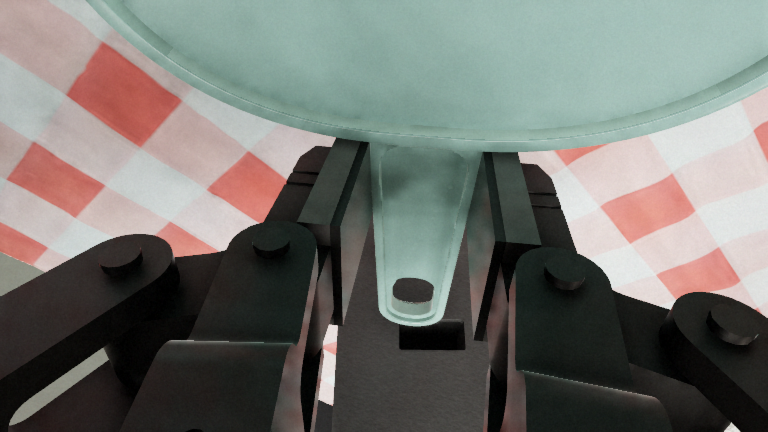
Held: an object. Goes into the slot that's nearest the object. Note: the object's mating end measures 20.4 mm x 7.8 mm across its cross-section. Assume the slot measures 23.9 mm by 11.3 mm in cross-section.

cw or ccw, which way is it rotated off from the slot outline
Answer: cw
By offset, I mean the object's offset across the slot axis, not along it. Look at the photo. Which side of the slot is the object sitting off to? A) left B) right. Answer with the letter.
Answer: A
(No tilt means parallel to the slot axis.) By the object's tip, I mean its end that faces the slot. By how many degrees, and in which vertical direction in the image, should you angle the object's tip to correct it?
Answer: 12° up
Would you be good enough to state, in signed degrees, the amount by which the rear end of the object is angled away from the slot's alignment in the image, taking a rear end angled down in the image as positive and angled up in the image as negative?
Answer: -12°
